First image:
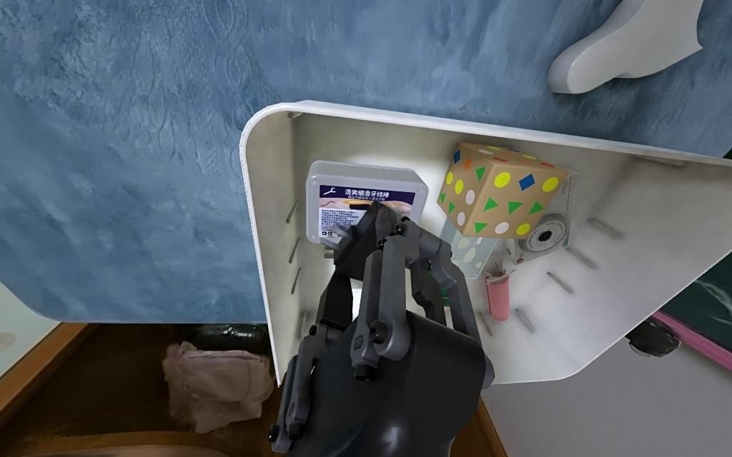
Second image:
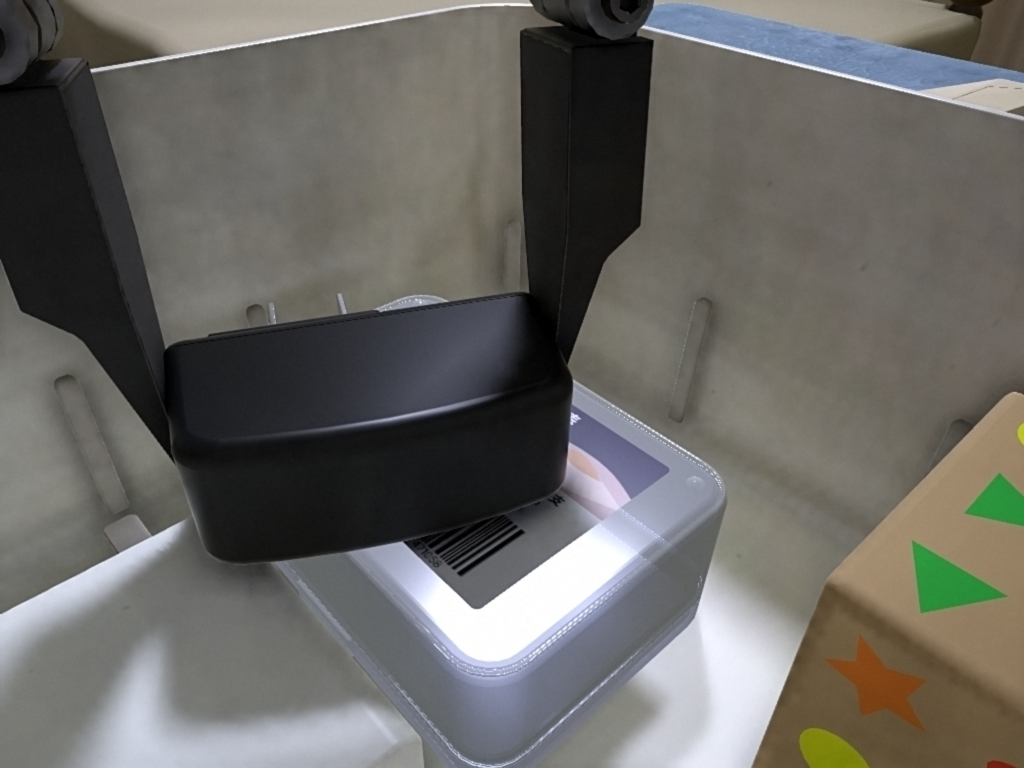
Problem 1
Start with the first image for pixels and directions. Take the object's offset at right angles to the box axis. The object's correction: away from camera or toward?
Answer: Toward the camera.
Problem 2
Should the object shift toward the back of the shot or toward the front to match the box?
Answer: Toward the front
